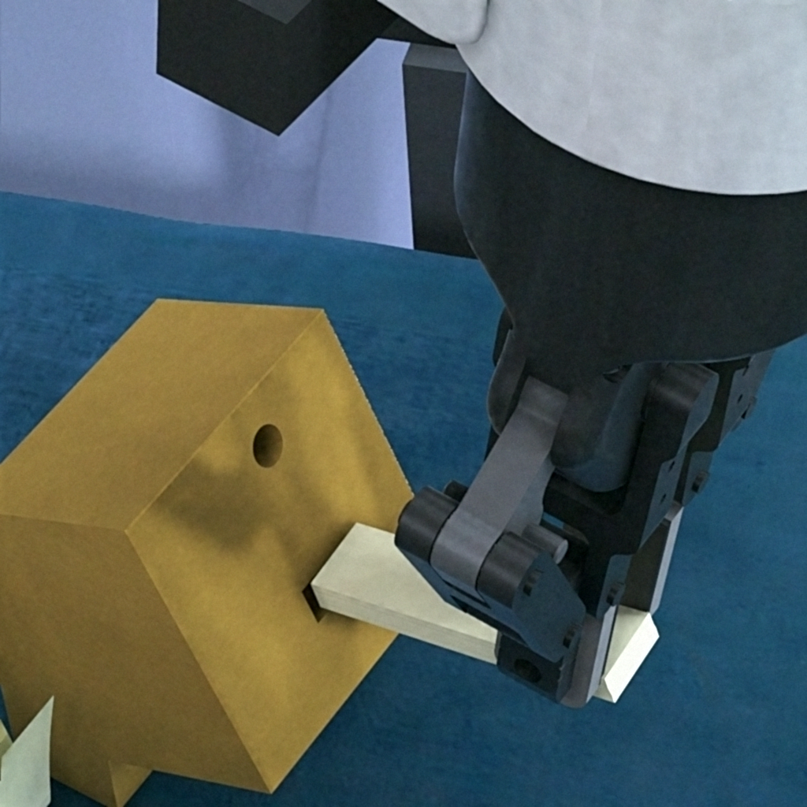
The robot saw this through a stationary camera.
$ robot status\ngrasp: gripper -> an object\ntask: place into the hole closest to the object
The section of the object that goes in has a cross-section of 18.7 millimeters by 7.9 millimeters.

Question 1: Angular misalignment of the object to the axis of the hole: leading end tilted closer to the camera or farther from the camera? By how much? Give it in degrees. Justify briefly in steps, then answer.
If it were straight, the object would be seen about 49° from end-on
It's seen about 57° from end-on
Its tail end leans 57 - 49 = 8° farther from the camera, so its leading end points closer to the camera
=> closer, 8 deg

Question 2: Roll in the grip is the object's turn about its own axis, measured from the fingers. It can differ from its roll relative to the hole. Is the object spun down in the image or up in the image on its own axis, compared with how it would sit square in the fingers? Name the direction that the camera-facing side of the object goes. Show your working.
Across its leading end, its midline runs from [315, 595] to [361, 534]
Square in the fingers, that would run from [314, 592] to [362, 537]
So it's rolled about 6° down in the image
=> down

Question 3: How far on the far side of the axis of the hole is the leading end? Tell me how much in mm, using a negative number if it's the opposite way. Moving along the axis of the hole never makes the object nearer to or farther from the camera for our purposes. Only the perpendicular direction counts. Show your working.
Leading end at [338, 564], hole at [335, 576]
Gap along the axis ≈ 3.0 mm
Pushed straight in, it lands at [328, 563]
Its miss has a component of 8.5 px closer to the camera
Scale that way ≈ 3.0 px/mm
Offset = 8.5 / 3.0 = 2.8 mm
=> -2.8

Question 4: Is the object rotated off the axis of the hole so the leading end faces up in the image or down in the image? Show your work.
Leading end at [338, 564]
50 mm back along its center line: [528, 624]
If it were straight, that would be at [517, 588]
The difference has a component of 34.2 px down in the image
At about 4.79 px/mm, that's 34.2 / 4.79 = 7.1 mm
Its tail end leans asin(7.1 / 50) = 8° that way, so its leading end points up in the image
=> up

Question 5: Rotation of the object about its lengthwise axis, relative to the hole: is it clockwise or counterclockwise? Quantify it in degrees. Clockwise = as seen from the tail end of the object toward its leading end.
counterclockwise, 5 deg

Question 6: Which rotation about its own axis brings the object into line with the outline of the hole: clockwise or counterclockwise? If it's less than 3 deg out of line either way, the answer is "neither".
clockwise
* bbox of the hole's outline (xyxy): [301, 530, 368, 623]
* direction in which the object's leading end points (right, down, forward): [-0.81, -0.22, 0.54]
